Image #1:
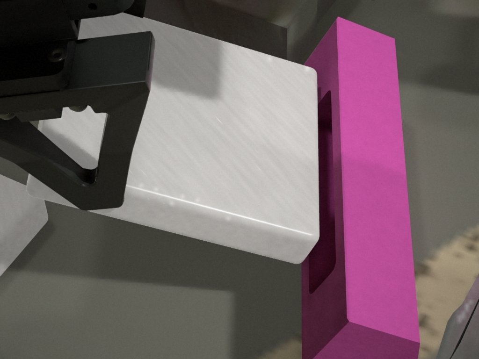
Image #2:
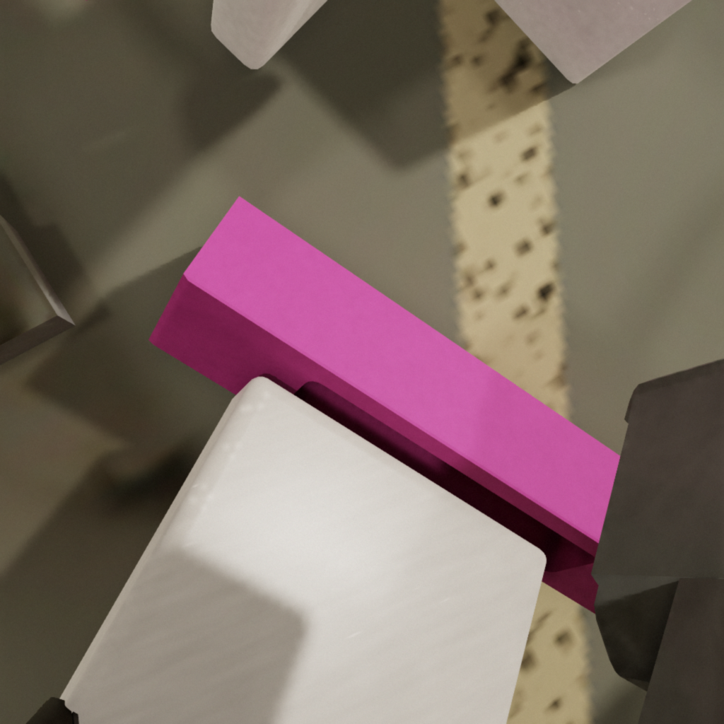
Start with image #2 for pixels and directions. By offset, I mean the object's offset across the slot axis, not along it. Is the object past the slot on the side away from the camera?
No
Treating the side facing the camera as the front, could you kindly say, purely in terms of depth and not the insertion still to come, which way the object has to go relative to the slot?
Toward the back
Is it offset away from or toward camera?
Toward
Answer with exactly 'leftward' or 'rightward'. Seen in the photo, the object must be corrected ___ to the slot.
rightward
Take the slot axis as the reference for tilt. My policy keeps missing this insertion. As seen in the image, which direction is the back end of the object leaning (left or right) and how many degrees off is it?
Left, 2 degrees
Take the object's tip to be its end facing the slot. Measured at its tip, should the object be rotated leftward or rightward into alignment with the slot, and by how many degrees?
Leftward, 2°
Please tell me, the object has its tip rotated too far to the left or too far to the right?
Too far to the right.
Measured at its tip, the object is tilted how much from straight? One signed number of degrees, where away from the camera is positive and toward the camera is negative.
-4°
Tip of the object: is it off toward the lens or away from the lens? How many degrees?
Toward the lens, 4°
